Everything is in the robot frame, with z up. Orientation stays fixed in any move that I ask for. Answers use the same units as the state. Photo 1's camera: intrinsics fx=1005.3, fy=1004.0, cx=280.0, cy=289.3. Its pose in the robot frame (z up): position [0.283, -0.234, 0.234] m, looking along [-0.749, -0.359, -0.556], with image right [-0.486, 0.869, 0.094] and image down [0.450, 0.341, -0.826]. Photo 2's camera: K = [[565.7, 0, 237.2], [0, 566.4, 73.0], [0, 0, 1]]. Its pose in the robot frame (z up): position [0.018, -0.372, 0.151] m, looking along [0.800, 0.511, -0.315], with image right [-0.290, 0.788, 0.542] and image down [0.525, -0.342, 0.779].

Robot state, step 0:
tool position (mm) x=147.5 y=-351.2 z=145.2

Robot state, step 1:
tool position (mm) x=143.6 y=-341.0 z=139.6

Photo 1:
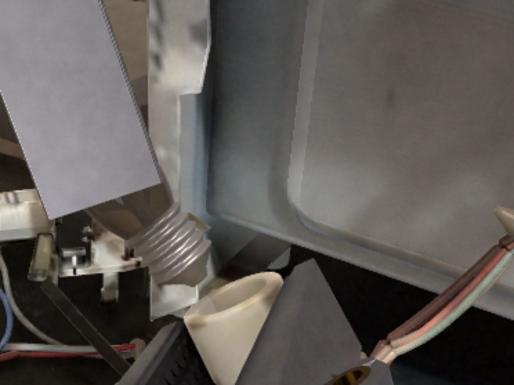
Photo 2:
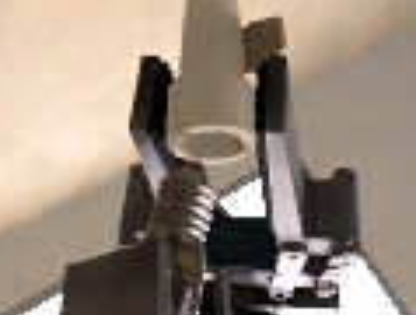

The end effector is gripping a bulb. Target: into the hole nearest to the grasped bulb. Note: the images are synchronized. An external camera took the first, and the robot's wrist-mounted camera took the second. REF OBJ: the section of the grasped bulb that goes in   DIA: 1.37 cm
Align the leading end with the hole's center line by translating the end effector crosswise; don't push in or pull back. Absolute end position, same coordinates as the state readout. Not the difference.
x=141.2 y=-337.8 z=141.7
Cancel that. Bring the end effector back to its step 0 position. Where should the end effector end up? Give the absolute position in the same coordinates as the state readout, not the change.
x=147.5 y=-351.2 z=145.2
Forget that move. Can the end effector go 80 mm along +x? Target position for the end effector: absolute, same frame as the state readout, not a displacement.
x=223.6 y=-341.0 z=139.6
